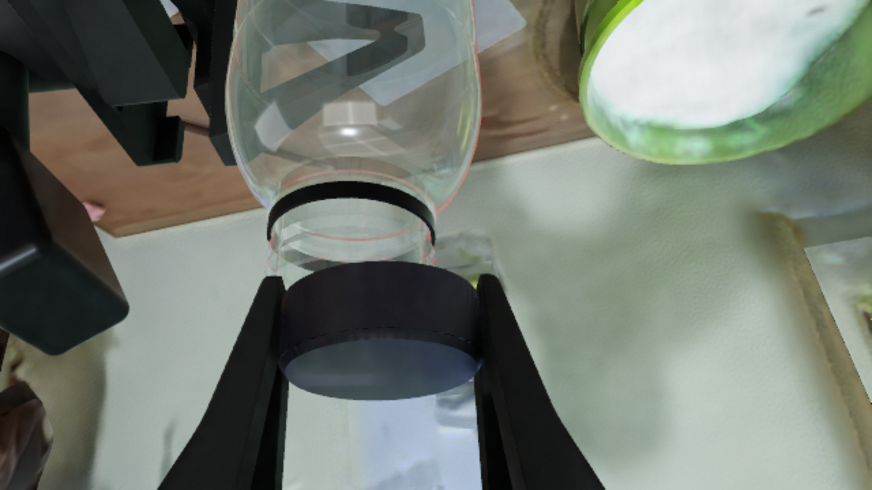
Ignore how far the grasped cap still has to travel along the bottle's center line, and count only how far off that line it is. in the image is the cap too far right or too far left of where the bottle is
too far right
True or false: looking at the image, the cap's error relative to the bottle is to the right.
True
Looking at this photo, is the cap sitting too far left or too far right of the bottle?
It's sitting too far right.
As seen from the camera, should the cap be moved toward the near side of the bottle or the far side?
far
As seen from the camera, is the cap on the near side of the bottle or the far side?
near
